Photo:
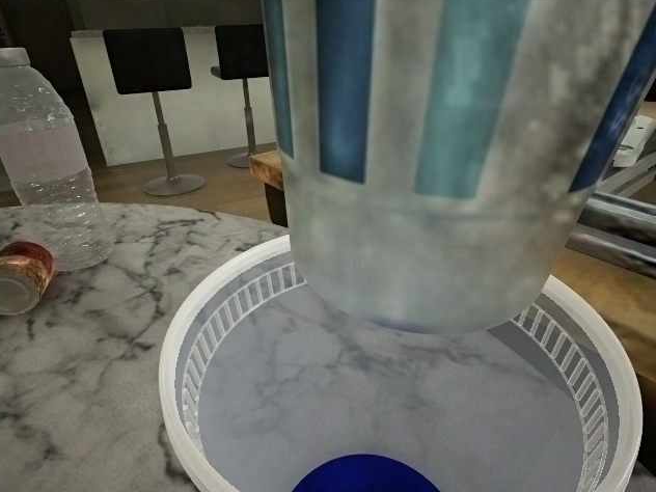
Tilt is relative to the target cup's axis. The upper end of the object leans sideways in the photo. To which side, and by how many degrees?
Right, 4°
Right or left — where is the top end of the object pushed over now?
It is pushed over to the right.
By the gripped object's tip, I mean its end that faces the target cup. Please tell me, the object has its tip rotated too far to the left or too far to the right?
Too far to the left.
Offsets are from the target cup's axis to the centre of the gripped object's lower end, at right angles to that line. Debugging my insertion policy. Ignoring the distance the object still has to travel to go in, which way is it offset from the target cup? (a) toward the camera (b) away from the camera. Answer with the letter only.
b
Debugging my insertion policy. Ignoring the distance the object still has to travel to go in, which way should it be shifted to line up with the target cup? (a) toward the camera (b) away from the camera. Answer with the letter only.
a
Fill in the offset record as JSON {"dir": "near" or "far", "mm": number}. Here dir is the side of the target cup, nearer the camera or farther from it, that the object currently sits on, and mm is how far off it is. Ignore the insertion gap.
{"dir": "far", "mm": 16}
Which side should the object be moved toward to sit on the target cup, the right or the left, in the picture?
left
